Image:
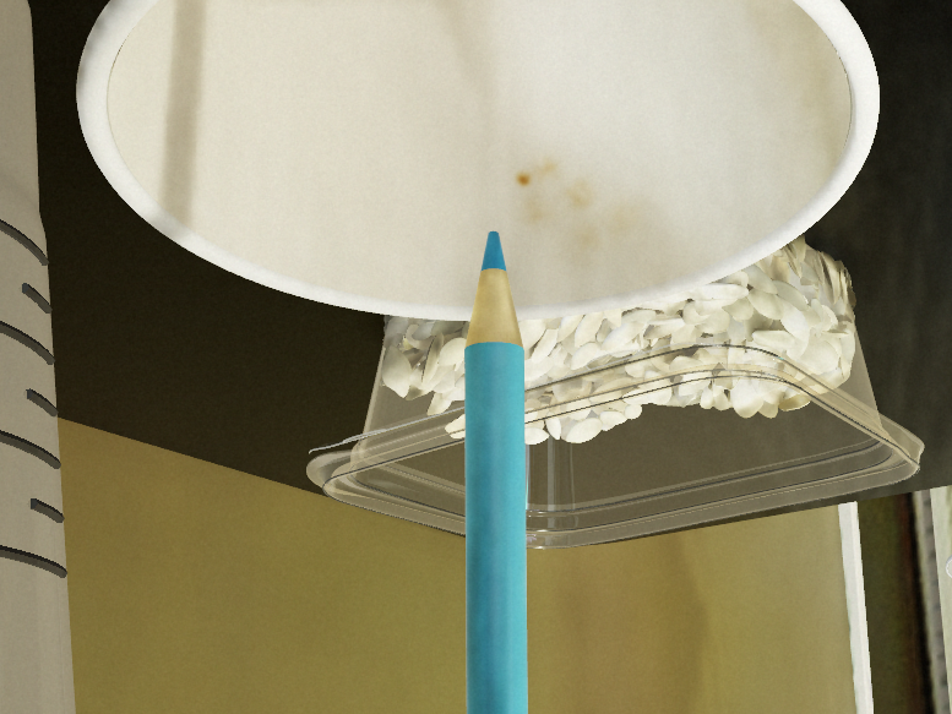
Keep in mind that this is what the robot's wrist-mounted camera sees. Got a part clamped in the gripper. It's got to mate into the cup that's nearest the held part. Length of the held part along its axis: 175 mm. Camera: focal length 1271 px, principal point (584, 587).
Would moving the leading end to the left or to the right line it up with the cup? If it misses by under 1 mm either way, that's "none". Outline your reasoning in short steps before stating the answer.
Leading end at (493, 230), cup at (487, 170)
Gap along the axis ≈ 4.7 mm
Pushed straight in, it lands at (492, 194)
Its miss has a component of 4.8 px to the right
Scale that way ≈ 8.49 px/mm
Offset = 4.8 / 8.49 = 0.6 mm
So: none
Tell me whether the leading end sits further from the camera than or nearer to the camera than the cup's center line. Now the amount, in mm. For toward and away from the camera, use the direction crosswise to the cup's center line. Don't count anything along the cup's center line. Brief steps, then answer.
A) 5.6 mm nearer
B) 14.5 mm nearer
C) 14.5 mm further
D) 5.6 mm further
Leading end at (493, 230), cup at (487, 170)
Gap along the axis ≈ 4.7 mm
Pushed straight in, it lands at (492, 194)
Its miss has a component of 24.1 px further from the camera
Scale that way ≈ 4.27 px/mm
Offset = 24.1 / 4.27 = 5.6 mm
So: D
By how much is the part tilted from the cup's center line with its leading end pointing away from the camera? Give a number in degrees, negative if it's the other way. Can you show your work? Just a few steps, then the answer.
If it were straight, the part would be seen about 63° from end-on
It's seen about 69° from end-on
Its tail end leans 69 - 63 = 6° further from the camera, so its leading end points nearer to the camera
So: -6
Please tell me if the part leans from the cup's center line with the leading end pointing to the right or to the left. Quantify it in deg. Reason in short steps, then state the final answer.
Leading end at (493, 230)
50 mm back along its center line: (496, 648)
If it were straight, that would be at (503, 644)
The difference has a component of 6.8 px to the left
At about 8.79 px/mm, that's 6.8 / 8.79 = 0.8 mm
Its tail end leans asin(0.8 / 50) = 1° that way, so its leading end points to the right
So: 1° right
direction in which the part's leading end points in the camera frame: [-0.01, -1.00, 0.09]
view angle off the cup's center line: 61°
